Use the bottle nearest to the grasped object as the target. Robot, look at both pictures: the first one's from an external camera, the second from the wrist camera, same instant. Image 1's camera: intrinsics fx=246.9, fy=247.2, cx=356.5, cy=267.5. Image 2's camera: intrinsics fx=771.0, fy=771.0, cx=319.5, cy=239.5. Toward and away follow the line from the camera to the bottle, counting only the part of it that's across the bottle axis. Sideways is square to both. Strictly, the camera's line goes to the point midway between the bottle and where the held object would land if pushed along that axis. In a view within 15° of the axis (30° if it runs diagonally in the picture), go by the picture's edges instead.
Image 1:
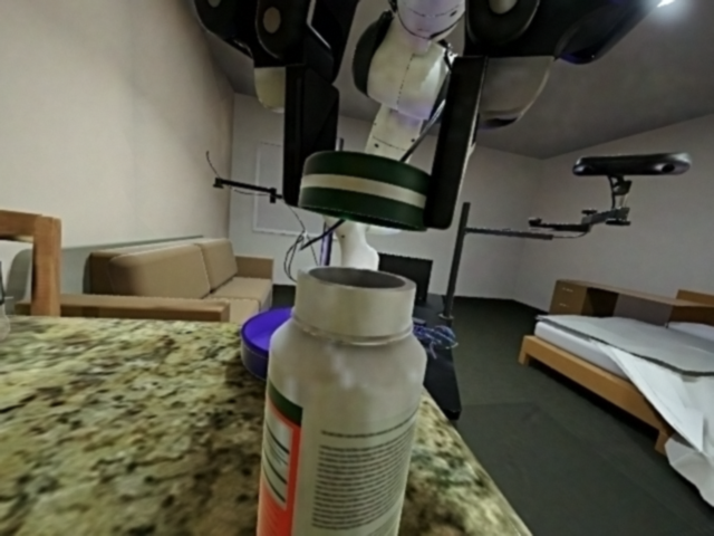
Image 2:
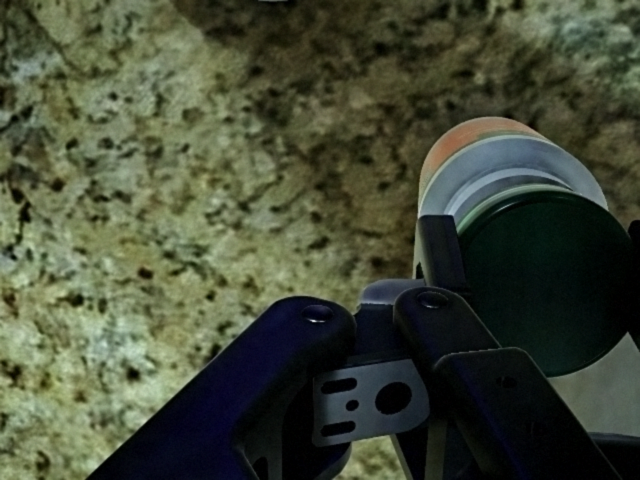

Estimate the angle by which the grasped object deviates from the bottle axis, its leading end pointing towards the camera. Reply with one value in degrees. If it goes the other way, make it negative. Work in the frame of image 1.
+1.1

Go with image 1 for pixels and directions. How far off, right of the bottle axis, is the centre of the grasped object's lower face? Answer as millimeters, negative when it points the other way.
-0.4

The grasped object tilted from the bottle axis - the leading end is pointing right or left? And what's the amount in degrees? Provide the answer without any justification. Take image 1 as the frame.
Left, 4.0°

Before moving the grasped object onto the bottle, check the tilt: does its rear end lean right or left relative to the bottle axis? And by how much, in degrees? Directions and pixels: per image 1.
Right, 4.0°

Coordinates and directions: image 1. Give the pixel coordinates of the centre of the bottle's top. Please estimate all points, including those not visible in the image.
(357,276)

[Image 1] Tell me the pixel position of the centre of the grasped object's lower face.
(362,220)

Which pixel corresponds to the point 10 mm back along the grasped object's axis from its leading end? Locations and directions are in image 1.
(368,187)

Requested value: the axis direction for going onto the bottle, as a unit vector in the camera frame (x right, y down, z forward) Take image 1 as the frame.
[-0.12, 0.98, 0.15]

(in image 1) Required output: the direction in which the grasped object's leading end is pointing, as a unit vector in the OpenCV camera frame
[-0.19, 0.97, 0.13]

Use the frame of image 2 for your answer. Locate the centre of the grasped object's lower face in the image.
(530,272)

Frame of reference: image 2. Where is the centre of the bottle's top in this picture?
(522,252)

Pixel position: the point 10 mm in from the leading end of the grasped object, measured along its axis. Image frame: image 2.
(540,284)

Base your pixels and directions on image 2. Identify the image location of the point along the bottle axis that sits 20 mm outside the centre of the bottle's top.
(533,274)

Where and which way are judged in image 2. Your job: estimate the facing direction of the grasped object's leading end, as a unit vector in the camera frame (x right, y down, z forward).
[0.07, -0.19, 0.98]

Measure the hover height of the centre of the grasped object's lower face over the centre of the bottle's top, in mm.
17.8 mm

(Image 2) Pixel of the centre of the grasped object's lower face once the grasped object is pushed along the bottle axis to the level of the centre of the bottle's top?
(520,253)

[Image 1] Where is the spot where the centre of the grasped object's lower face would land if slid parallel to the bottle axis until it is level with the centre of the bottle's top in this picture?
(355,276)

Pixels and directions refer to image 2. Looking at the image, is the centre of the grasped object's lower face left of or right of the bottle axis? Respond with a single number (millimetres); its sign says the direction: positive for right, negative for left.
-0.4

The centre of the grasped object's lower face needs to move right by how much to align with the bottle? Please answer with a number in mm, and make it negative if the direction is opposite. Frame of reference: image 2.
+0.4

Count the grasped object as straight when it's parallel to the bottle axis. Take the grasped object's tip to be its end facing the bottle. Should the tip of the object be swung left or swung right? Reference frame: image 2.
It should be swung right.

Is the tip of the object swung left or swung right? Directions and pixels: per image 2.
It's swung left.
